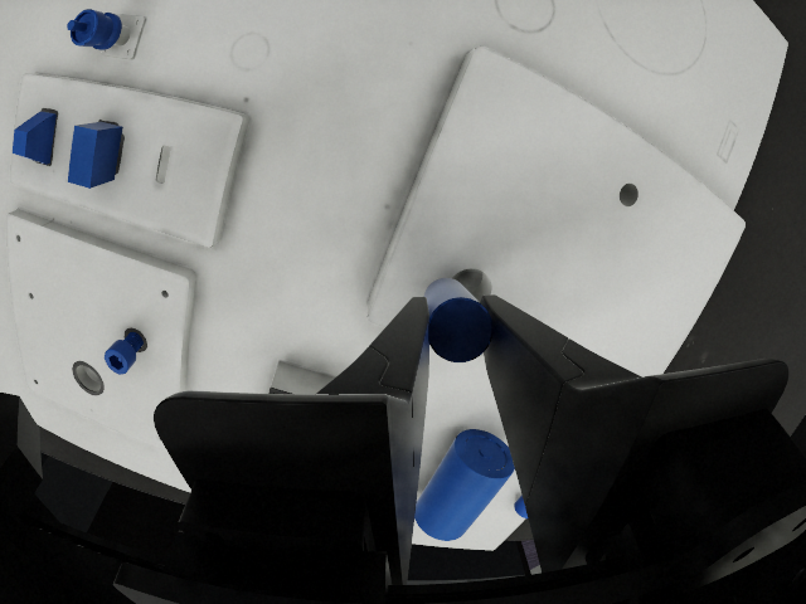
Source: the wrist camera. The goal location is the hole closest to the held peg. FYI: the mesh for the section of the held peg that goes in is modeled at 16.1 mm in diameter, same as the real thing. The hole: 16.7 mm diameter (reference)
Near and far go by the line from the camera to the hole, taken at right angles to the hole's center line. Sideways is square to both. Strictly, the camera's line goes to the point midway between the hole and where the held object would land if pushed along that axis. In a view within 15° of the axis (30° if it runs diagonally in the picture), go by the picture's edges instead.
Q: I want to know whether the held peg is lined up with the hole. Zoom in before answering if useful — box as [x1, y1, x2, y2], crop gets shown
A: [330, 210, 590, 470]
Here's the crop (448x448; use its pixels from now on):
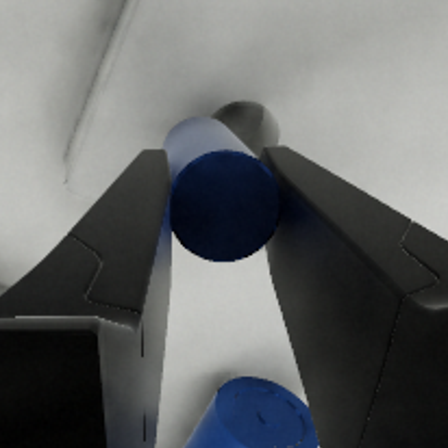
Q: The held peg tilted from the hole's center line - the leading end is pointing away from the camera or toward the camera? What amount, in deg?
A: away, 17.6 degrees
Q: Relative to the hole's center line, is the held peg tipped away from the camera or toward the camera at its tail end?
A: toward
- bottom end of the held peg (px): (199, 154)
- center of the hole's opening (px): (241, 138)
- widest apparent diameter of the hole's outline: 78 px
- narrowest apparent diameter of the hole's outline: 69 px
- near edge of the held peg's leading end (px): (183, 119)
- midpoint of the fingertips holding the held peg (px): (203, 178)
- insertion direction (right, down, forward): [-0.06, -0.44, 0.90]
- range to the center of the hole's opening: 14.7 cm
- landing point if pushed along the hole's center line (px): (197, 147)
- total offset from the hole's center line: 9.6 mm
